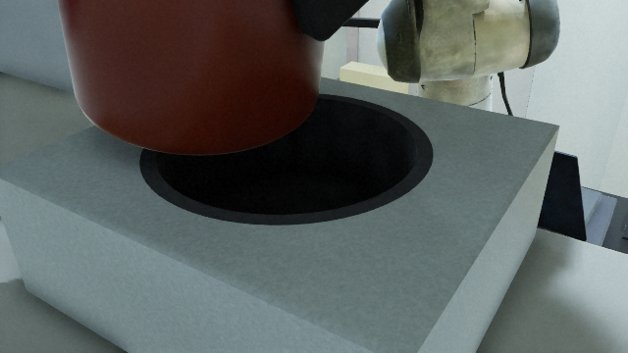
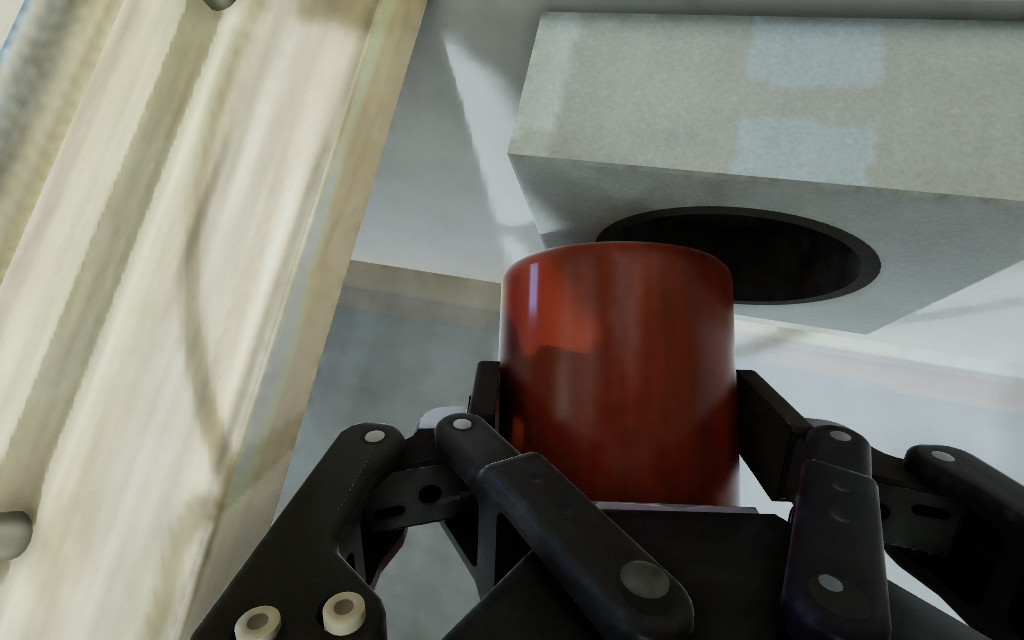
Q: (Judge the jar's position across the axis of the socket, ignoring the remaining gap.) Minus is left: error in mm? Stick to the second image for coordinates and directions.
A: -33 mm
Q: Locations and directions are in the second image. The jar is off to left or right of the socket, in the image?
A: Left
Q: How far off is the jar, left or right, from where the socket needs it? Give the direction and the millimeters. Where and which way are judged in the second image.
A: 33 mm left
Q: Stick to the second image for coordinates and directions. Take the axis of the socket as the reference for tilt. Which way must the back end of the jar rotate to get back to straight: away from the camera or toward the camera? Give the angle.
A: Toward the camera, 4°
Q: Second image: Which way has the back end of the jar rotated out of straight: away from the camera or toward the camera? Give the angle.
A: Away from the camera, 4°
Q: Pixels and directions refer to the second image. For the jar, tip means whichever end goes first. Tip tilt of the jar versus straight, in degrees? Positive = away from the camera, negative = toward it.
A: -4°
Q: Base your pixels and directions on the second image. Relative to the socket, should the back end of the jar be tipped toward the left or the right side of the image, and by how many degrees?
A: Toward the left side, 10 degrees
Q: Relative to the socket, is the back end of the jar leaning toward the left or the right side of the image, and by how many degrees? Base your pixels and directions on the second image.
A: Toward the right side, 10 degrees
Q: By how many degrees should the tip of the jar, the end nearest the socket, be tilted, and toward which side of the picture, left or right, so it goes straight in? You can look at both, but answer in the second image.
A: 10° to the right
